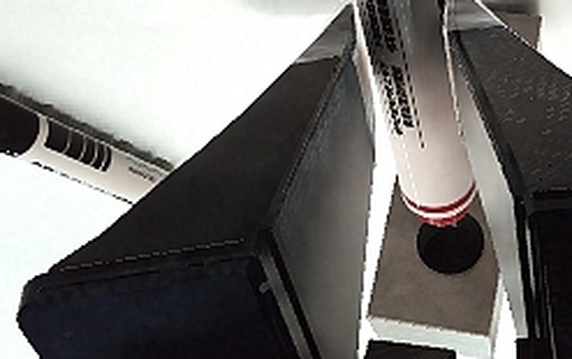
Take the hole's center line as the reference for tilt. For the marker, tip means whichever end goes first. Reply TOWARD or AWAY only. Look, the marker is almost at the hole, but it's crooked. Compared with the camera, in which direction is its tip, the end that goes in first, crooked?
TOWARD
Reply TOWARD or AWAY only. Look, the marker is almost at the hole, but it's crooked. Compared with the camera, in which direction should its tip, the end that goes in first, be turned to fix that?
AWAY
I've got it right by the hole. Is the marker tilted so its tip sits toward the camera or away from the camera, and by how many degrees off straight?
Tip toward the camera, 13°
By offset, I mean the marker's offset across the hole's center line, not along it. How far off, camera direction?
3 mm too close to the camera.
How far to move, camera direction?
3 mm away from the camera.
